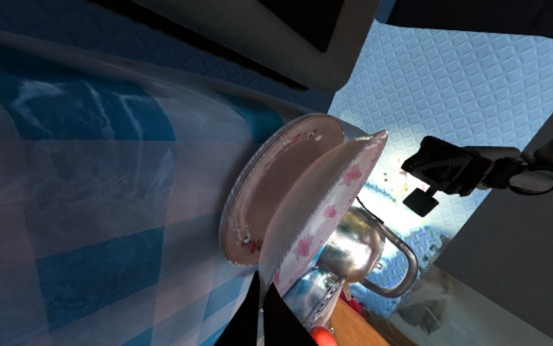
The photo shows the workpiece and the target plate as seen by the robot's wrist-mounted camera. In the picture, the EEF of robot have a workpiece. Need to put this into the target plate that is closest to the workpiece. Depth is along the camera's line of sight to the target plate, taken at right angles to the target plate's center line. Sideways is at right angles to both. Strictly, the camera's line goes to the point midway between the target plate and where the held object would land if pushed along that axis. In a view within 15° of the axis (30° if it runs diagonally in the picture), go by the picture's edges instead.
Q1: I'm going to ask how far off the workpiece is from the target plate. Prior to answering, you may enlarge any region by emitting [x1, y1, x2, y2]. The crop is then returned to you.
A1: [130, 76, 400, 346]
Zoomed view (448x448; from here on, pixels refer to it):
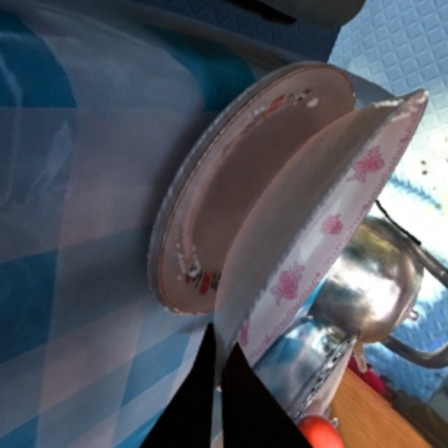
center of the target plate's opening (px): (274, 204)
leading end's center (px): (283, 207)
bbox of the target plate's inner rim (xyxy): [167, 80, 347, 310]
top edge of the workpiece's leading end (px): (332, 138)
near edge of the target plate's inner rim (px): (210, 159)
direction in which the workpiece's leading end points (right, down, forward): [-0.74, -0.51, 0.44]
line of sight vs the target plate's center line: 66 degrees
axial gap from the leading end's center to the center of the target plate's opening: 10.3 mm
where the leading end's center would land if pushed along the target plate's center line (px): (270, 197)
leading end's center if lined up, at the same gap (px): (287, 212)
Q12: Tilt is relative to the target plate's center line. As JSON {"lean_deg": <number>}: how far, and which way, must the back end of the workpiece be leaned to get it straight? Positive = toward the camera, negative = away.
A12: {"lean_deg": 7}
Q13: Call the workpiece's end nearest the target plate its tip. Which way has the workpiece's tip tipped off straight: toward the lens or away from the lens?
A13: Toward the lens, by 7°.
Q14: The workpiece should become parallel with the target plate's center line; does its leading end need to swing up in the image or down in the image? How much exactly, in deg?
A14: 1 degree down
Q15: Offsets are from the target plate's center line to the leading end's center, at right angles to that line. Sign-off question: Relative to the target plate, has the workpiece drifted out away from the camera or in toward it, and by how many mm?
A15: In toward the camera, 9.5 mm
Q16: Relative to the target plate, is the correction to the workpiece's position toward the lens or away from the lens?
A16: Away from the lens
